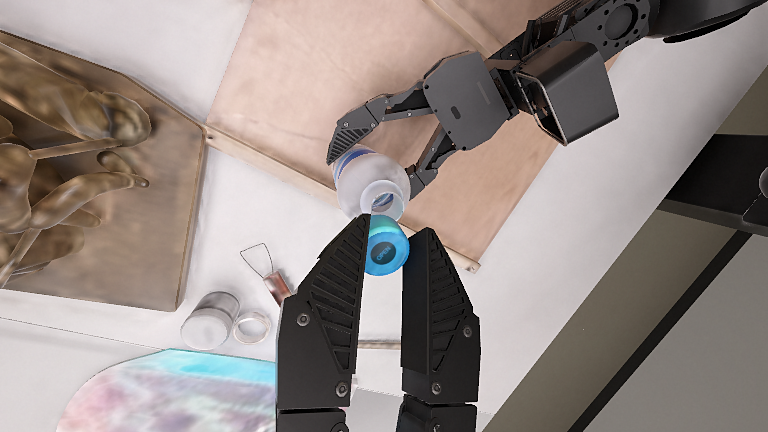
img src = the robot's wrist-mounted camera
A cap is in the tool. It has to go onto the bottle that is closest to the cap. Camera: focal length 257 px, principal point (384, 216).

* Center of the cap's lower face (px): (376, 238)
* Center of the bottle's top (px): (387, 208)
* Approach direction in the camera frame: [-0.22, -0.32, 0.92]
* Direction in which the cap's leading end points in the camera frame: [-0.25, -0.38, 0.89]
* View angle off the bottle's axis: 22 degrees
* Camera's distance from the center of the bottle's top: 17.9 cm
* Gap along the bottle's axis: 30 mm
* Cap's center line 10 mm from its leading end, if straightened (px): (379, 245)
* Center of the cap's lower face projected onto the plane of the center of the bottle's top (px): (368, 221)
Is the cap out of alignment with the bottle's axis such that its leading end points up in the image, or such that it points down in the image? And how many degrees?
4 degrees up
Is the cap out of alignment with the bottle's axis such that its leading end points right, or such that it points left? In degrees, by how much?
1 degree left
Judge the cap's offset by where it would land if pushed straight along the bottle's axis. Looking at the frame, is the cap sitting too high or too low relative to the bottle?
Too low
